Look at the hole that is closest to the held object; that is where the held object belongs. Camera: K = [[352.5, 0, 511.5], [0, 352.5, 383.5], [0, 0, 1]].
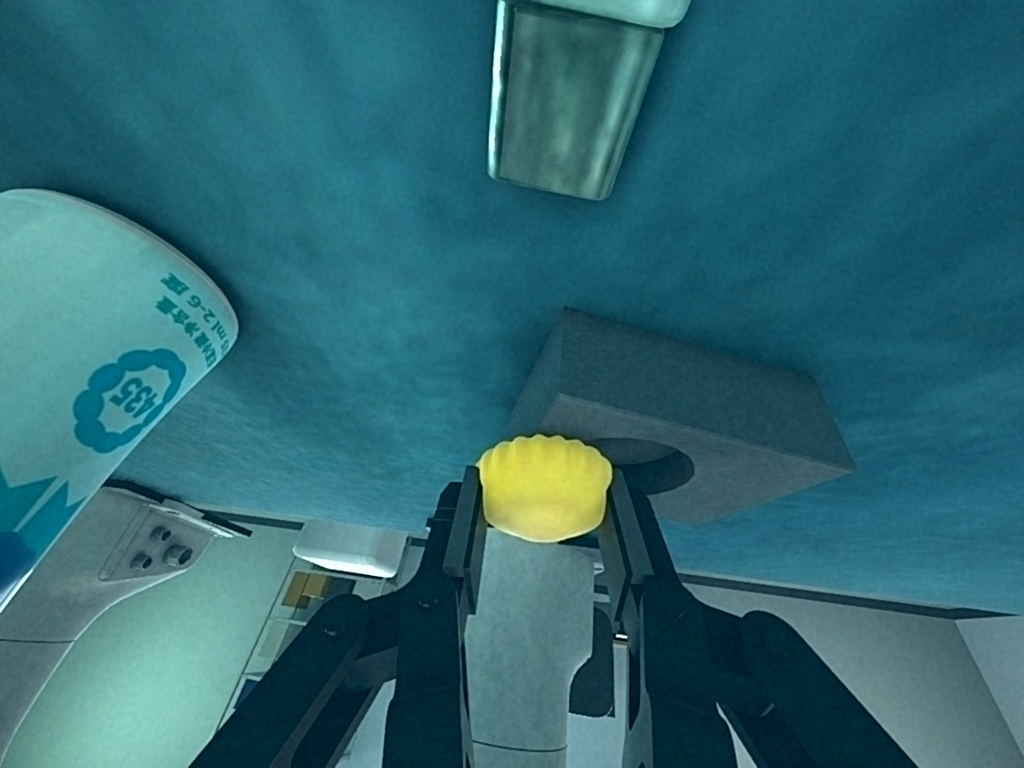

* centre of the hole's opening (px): (617, 471)
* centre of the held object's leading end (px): (542, 468)
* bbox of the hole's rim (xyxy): [547, 437, 695, 496]
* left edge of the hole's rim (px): (547, 467)
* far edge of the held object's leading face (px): (546, 496)
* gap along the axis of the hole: 2.7 mm
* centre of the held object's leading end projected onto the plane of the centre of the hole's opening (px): (543, 460)

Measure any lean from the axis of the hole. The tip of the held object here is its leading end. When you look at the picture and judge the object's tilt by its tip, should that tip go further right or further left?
The tip should go further right.

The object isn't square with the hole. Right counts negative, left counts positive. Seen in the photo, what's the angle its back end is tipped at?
-6°

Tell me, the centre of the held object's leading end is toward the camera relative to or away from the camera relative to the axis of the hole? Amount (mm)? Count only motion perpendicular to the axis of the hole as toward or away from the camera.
toward, 5.0 mm

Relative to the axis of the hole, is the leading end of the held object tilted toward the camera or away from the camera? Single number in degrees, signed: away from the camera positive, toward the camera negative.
5

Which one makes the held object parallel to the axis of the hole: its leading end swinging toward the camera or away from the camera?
toward
